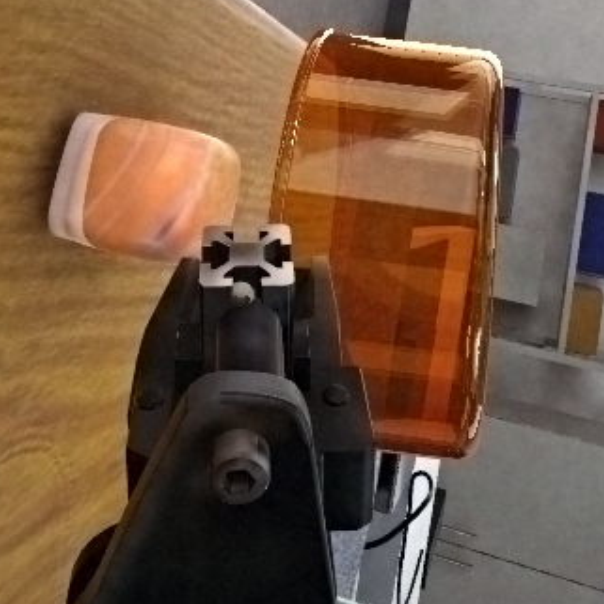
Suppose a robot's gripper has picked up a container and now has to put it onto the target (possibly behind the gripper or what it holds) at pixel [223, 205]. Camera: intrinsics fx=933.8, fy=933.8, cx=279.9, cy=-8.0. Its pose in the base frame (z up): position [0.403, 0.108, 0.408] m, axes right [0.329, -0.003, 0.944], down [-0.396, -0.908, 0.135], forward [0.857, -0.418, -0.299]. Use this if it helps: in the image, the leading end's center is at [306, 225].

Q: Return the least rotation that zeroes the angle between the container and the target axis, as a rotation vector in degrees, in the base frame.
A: [1, -6, 0]

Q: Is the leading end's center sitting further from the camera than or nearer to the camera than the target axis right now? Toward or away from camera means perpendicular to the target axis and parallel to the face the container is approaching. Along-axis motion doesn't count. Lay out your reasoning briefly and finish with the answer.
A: Leading end at [306, 225], target at [223, 205]
Gap along the axis ≈ 22.3 mm
Pushed straight on, it lands at [211, 204]
Its miss has a component of 12.6 px nearer to the camera
Scale that way ≈ 1.42 px/mm
Offset = 12.6 / 1.42 = 8.9 mm
Final answer: nearer

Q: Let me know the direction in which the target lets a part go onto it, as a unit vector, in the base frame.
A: [0.00, 0.00, -1.00]

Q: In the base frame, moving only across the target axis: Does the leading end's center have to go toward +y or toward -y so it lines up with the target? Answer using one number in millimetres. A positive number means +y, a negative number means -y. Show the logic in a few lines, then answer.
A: Move toward the bottom of the picture ≈ -0.2 mm, along [-0.64, -0.77, 0.00]
Move further from the camera ≈ 8.8 mm, along [0.77, -0.64, 0.00]
y: -0.2 × -0.77 + 8.8 × -0.64 = -5.5 mm
Final answer: -5.5

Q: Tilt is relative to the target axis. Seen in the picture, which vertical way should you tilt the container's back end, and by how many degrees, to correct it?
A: Down, 5°

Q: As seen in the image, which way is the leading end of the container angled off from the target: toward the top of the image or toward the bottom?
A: bottom

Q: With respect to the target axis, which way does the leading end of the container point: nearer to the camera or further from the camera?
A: nearer

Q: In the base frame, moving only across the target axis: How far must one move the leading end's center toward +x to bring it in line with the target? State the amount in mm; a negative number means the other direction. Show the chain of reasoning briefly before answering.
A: Move toward the bottom of the picture ≈ -0.2 mm, along [-0.64, -0.77, 0.00]
Move further from the camera ≈ 8.8 mm, along [0.77, -0.64, 0.00]
x: -0.2 × -0.64 + 8.8 × 0.77 = 6.9 mm
Final answer: 6.9

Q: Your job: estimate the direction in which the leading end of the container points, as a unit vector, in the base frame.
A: [-0.11, -0.02, -0.99]
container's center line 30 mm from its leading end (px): [447, 242]
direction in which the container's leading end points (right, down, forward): [-0.98, -0.07, 0.21]
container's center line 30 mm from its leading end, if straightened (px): [445, 255]
